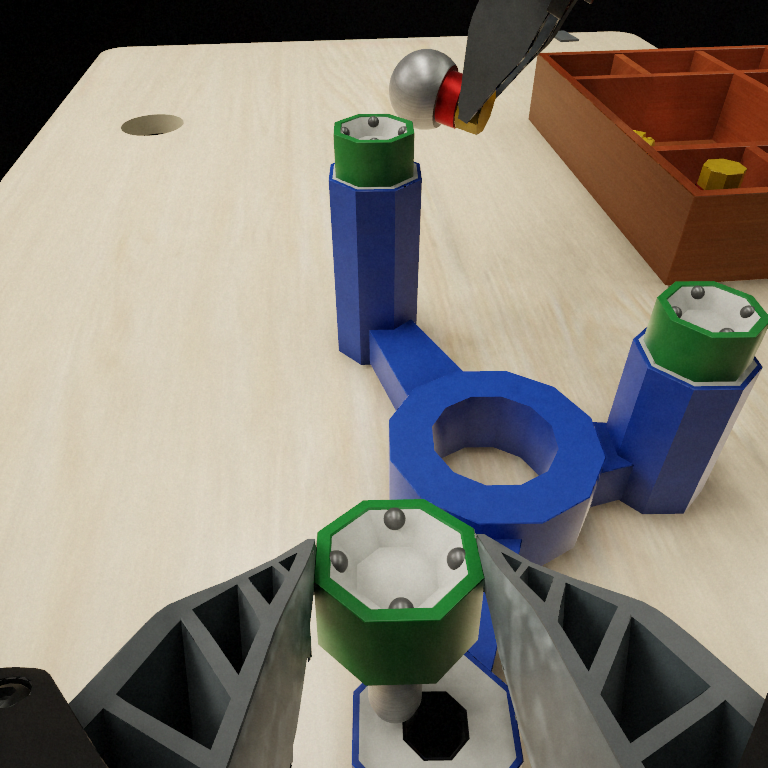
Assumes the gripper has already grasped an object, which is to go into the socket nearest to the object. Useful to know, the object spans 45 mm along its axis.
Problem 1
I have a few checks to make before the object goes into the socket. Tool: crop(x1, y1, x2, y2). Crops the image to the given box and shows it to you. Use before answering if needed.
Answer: crop(250, 508, 510, 768)
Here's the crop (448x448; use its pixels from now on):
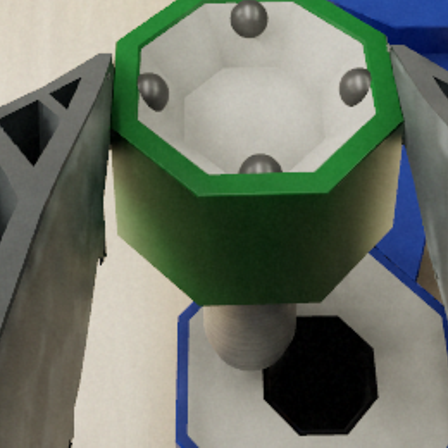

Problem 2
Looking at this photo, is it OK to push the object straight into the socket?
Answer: Not yet. Swing the object's tail end 10° toward the camera, pivoting on its lower end. Move the object 9.0 mm right and 2.4 mm toward the camera. Then slide it straight in.

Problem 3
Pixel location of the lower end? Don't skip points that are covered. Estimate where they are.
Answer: (249, 335)

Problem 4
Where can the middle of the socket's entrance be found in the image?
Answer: (318, 373)

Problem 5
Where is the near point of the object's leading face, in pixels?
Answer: (245, 375)

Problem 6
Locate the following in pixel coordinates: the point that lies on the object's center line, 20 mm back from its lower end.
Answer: (251, 232)

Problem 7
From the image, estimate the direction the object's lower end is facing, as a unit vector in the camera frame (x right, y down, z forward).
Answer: [0.00, 0.86, 0.51]

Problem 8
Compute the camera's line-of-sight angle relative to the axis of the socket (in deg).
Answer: 22

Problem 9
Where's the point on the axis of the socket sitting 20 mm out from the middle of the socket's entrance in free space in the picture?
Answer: (327, 302)

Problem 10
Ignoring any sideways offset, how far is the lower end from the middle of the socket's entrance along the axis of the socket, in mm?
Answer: 3.0 mm

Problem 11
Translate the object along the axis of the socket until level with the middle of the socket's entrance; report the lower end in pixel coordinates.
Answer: (249, 346)
